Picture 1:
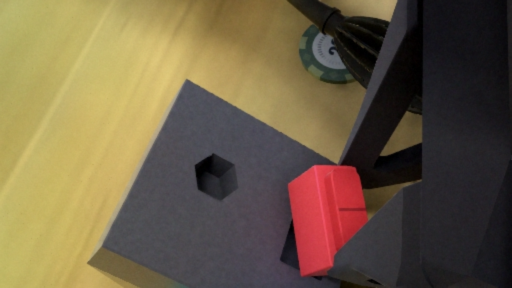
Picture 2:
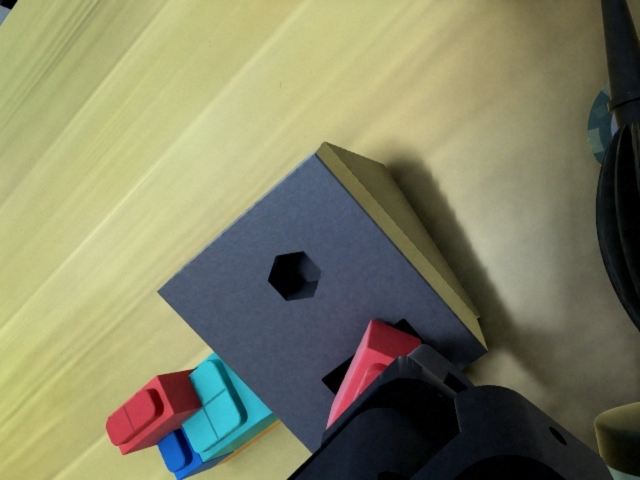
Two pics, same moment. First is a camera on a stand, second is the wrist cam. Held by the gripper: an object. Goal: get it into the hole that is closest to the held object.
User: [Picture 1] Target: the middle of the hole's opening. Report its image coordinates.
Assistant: (312, 227)
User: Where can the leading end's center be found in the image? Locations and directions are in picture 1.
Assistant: (314, 228)
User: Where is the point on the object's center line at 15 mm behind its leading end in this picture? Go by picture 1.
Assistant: (337, 216)
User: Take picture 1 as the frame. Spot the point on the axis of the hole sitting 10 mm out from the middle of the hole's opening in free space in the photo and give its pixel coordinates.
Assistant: (328, 219)
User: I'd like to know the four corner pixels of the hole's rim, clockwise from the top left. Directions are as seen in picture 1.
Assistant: (305, 176), (342, 197), (321, 281), (279, 260)
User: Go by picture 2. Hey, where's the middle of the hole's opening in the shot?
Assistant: (379, 368)
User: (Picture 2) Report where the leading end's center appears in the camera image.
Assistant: (375, 373)
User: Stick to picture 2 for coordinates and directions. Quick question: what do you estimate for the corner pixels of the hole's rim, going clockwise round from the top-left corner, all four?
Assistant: (320, 379), (403, 317), (439, 357), (355, 417)
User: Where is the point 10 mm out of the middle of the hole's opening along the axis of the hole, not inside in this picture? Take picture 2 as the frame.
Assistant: (378, 385)
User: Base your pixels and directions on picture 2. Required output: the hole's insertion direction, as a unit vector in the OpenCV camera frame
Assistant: [0.11, -0.28, 0.95]
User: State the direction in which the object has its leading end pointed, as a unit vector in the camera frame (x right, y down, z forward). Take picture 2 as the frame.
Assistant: [0.15, -0.26, 0.95]
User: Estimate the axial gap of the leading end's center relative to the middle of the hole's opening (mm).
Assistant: 2.0 mm
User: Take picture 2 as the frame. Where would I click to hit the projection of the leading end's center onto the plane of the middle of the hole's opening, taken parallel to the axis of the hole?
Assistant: (375, 370)
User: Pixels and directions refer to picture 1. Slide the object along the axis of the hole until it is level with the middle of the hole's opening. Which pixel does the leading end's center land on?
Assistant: (311, 229)
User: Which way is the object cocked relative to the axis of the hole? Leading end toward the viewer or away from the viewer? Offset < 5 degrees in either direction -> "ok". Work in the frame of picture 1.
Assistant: ok
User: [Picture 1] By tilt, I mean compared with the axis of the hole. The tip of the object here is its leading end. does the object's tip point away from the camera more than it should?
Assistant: yes
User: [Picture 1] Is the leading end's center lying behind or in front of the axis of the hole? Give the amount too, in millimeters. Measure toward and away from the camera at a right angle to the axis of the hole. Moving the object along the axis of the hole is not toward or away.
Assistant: in front, 1.0 mm
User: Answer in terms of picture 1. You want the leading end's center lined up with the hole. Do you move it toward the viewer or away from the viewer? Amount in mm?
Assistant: away, 1.0 mm
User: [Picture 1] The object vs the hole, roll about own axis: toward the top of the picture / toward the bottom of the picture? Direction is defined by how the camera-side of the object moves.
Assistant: down
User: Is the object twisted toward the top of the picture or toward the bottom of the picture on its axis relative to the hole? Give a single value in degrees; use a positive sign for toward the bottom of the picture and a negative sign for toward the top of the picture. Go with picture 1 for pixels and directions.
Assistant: 27
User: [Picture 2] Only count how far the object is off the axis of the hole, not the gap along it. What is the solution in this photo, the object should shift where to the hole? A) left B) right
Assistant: B
